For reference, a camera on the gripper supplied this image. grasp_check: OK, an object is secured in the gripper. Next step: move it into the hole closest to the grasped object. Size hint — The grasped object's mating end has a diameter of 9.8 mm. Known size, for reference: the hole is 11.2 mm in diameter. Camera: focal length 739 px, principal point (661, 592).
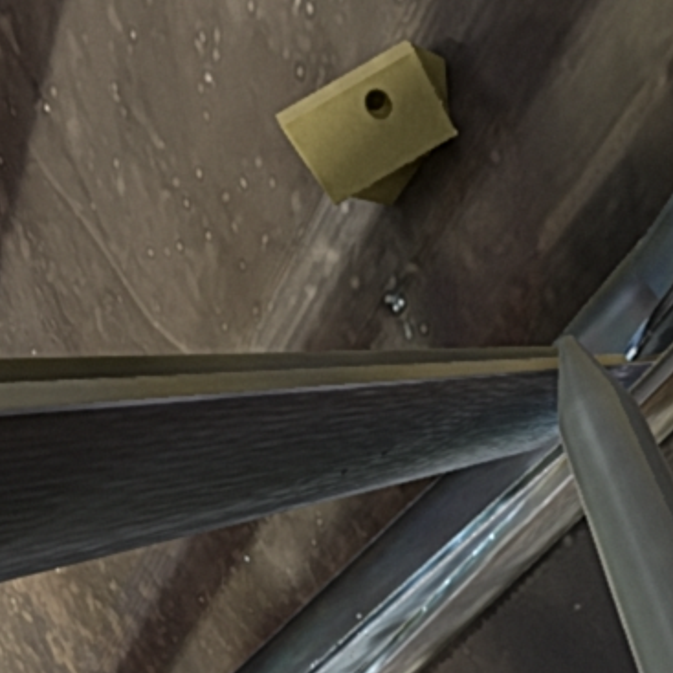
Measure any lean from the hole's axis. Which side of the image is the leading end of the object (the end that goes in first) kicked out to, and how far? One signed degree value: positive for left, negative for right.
-9°

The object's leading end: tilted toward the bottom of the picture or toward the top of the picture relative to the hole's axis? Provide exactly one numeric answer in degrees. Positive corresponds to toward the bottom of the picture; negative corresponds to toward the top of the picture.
-1
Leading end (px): (567, 341)
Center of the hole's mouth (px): (378, 104)
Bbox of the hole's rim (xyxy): [364, 88, 392, 119]
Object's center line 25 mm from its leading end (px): (590, 398)
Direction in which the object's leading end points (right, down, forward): [-0.29, -0.72, 0.64]
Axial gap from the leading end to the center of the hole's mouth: 221 mm
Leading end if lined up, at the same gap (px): (565, 340)
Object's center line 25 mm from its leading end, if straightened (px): (608, 393)
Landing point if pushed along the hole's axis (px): (379, 105)
